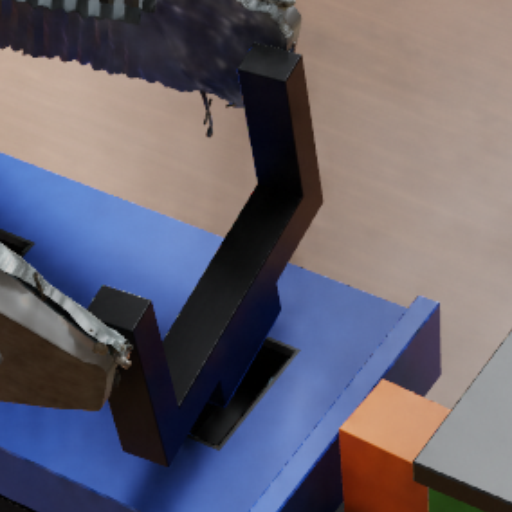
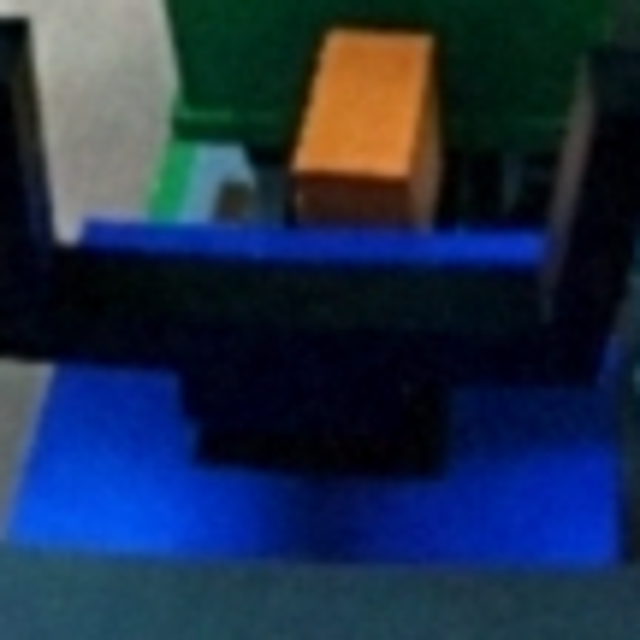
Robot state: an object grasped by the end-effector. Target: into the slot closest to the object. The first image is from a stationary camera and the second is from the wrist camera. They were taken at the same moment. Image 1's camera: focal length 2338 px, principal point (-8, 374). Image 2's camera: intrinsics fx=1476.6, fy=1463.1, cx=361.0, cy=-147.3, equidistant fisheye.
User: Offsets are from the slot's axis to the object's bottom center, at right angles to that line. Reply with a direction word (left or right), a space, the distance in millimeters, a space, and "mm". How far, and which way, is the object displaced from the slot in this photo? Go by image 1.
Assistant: right 1.2 mm
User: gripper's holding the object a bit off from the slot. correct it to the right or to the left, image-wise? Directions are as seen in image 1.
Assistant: to the left
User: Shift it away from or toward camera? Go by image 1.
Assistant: Toward
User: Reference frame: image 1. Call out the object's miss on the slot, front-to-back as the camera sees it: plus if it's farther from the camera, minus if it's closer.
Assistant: +2.3 mm
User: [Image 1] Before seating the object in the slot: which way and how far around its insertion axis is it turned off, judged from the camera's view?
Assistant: counterclockwise 5°
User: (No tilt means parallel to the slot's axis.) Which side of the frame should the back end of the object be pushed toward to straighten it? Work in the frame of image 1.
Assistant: Right
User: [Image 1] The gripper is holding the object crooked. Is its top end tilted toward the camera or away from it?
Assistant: toward
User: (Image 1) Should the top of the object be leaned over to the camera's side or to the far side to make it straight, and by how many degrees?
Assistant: To the far side, 7 degrees.
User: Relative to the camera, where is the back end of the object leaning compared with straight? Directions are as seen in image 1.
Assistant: Toward the camera
